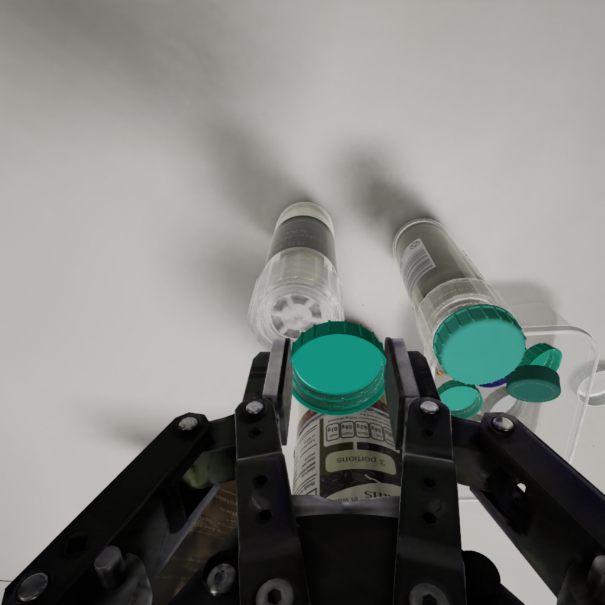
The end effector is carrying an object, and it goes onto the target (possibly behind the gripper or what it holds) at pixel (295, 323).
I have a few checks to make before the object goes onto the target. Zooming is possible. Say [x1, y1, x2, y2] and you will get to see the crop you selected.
[160, 190, 460, 490]
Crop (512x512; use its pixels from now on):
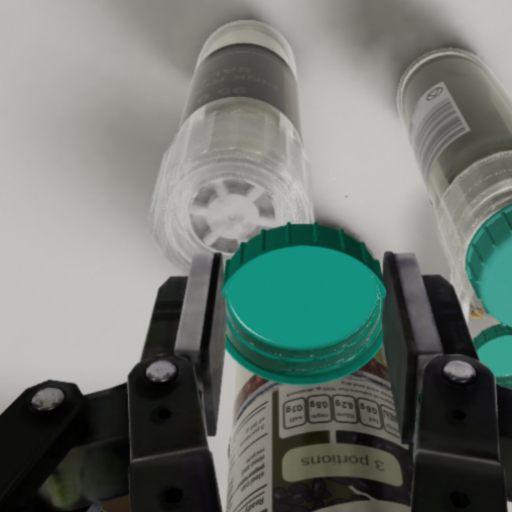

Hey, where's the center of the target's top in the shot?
(231, 227)

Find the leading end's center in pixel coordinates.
(301, 287)

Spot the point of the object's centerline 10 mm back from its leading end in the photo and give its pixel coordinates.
(302, 314)

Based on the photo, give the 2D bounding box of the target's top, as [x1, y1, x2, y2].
[164, 168, 298, 282]

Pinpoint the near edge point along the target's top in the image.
(230, 167)

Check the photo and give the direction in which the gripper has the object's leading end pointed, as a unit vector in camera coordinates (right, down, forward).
[0.05, -0.51, 0.86]

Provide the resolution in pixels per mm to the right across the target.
3.6

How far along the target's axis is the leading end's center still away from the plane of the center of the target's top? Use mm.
30.7 mm

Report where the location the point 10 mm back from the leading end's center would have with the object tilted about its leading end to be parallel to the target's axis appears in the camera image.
(302, 313)

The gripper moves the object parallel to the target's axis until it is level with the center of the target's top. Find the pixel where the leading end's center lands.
(297, 220)

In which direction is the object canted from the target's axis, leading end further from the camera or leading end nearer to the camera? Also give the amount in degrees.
Nearer, 1°

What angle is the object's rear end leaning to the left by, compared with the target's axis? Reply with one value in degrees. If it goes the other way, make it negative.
1

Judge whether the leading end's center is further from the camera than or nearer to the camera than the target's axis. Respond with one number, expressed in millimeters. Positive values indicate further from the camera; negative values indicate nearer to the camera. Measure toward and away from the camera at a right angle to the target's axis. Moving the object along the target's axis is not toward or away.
-3.0

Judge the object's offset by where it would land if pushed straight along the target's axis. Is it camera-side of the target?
Yes.
